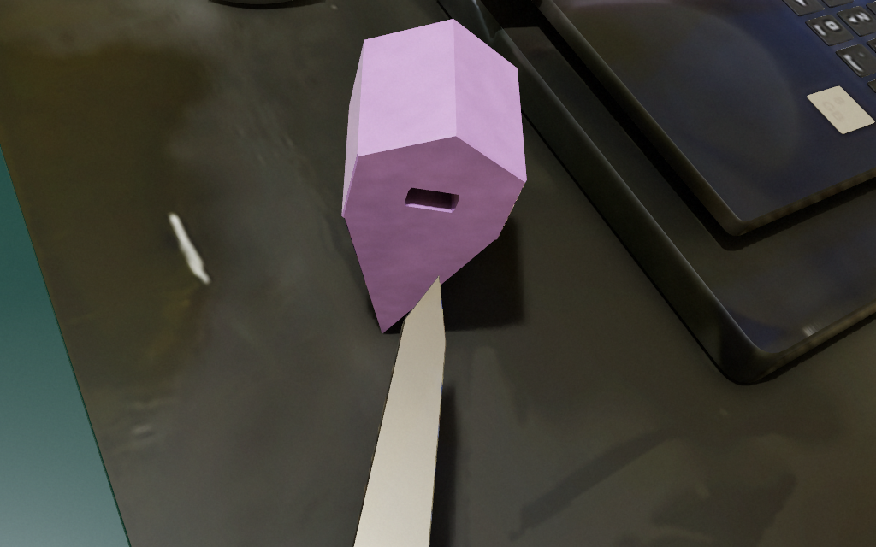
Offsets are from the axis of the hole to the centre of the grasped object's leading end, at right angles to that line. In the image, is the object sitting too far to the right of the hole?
Yes
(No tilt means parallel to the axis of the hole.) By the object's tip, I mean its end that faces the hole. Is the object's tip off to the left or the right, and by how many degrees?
The right, 12°
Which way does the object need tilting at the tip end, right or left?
Left
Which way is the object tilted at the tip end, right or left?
Right
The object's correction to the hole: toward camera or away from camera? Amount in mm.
Toward camera, 4 mm.
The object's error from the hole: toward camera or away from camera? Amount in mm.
Away from camera, 4 mm.
